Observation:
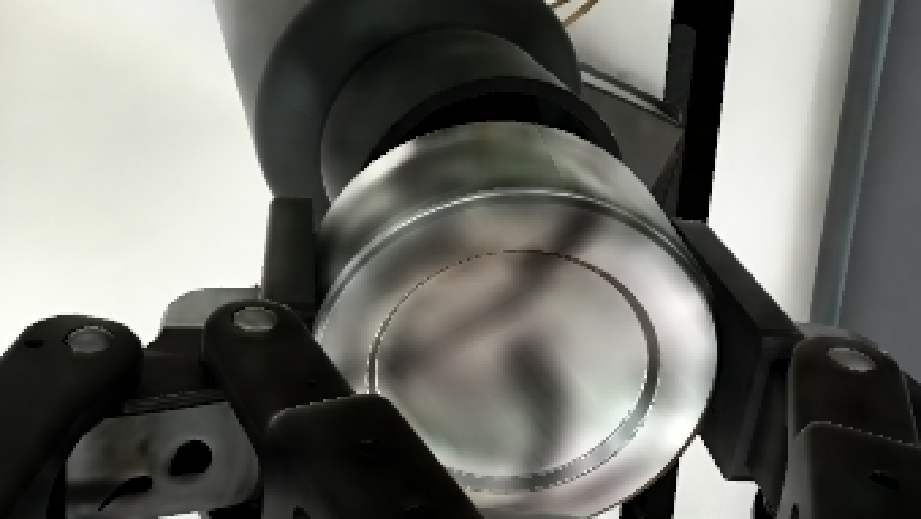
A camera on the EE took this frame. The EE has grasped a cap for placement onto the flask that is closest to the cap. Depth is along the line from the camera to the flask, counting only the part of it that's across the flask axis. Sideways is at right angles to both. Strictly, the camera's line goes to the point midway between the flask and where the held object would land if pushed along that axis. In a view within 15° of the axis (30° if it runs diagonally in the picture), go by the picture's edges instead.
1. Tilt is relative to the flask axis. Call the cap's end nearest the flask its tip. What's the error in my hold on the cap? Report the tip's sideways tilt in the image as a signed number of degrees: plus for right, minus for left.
9°
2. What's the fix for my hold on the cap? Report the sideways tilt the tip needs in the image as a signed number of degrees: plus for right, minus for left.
-9°
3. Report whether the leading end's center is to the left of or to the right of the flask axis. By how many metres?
0.0075 m left
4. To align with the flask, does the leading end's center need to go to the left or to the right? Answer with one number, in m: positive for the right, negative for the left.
0.0075
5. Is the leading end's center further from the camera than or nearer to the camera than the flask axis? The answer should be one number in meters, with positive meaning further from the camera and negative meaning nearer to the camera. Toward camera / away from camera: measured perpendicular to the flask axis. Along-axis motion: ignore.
0.0001
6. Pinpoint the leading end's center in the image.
(487, 288)
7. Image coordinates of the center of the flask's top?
(490, 212)
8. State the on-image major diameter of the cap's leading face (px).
370
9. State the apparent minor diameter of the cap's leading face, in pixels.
314
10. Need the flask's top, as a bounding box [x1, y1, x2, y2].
[349, 76, 629, 336]
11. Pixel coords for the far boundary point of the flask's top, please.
(558, 311)
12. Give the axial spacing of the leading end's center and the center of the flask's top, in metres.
0.0174
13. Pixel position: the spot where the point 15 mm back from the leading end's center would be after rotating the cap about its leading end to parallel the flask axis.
(520, 341)
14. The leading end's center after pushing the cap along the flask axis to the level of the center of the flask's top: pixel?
(454, 238)
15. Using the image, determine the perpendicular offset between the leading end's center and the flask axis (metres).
0.0075
